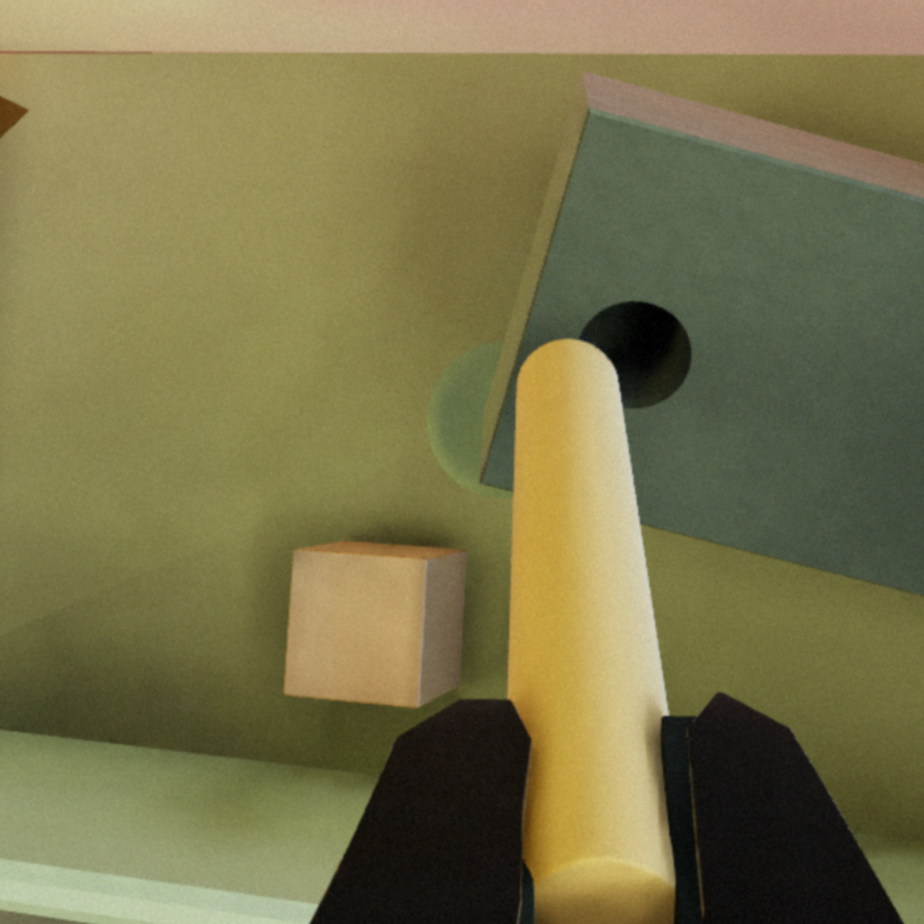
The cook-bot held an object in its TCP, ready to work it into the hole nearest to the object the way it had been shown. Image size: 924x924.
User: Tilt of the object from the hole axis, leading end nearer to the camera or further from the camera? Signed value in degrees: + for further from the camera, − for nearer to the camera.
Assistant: 1
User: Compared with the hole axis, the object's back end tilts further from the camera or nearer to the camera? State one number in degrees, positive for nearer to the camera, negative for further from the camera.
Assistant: 1
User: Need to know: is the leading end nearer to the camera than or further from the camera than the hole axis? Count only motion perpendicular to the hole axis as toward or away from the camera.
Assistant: Nearer
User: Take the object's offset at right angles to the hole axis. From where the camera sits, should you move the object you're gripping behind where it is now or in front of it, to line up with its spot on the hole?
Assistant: Behind
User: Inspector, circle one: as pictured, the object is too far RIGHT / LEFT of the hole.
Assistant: Left
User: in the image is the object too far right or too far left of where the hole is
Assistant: too far left
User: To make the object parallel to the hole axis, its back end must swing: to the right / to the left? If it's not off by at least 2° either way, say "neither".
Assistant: neither
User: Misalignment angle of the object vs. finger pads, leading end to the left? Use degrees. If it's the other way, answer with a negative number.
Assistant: 1
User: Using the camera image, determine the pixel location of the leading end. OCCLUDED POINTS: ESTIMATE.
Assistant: (567, 386)
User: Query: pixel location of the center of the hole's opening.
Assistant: (633, 355)
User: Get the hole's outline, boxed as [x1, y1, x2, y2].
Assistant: [576, 301, 691, 408]
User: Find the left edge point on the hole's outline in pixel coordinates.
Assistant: (576, 362)
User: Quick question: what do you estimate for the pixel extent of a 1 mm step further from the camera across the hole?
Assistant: 5.9
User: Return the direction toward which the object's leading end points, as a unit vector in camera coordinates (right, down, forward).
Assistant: [0.00, -0.26, 0.97]
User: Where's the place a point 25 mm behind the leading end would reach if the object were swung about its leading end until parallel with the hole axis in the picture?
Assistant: (571, 457)
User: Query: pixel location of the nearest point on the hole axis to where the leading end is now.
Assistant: (641, 399)
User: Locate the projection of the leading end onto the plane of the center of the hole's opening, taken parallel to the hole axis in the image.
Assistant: (564, 343)
